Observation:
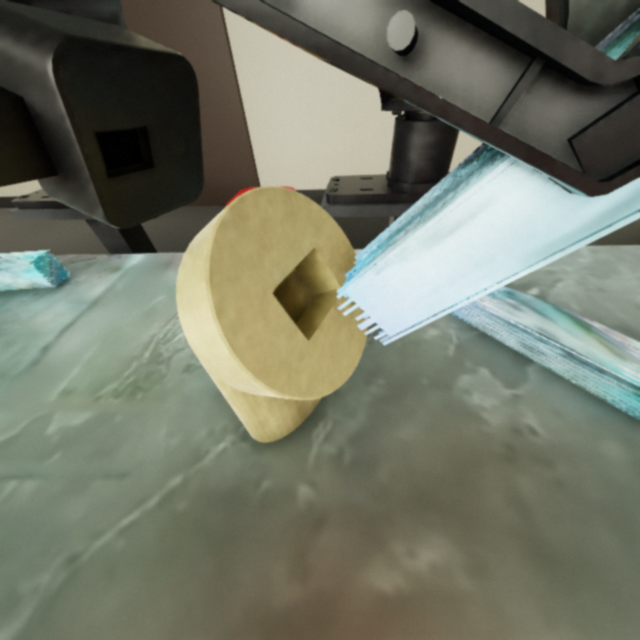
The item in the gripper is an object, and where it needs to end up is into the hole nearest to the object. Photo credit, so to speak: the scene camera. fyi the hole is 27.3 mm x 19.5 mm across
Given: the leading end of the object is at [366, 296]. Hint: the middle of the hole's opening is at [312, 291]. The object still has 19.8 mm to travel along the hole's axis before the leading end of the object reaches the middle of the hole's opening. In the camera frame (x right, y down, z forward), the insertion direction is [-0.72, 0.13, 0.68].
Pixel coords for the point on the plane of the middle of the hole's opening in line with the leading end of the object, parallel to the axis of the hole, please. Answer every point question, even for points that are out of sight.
[314, 308]
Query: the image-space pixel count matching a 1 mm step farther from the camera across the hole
2.1
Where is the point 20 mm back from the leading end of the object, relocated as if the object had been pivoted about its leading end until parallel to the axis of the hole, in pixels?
[443, 278]
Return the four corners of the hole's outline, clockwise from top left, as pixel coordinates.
[315, 245], [343, 290], [309, 342], [270, 293]
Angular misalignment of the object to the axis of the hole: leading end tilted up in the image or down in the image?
down
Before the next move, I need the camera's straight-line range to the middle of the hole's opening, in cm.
8.2 cm
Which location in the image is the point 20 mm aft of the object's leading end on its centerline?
[431, 250]
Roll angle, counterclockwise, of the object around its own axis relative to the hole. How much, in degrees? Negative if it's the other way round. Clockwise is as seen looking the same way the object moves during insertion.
0
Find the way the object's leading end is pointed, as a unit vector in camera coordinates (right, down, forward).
[-0.59, 0.45, 0.67]
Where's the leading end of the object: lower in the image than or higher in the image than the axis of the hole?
lower
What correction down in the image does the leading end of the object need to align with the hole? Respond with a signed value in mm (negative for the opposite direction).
-5.6
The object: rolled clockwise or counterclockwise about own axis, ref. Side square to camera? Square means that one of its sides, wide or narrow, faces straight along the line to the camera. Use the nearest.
counterclockwise
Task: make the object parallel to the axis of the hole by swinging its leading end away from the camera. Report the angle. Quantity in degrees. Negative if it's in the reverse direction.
0
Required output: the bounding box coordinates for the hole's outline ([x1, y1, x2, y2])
[270, 245, 343, 342]
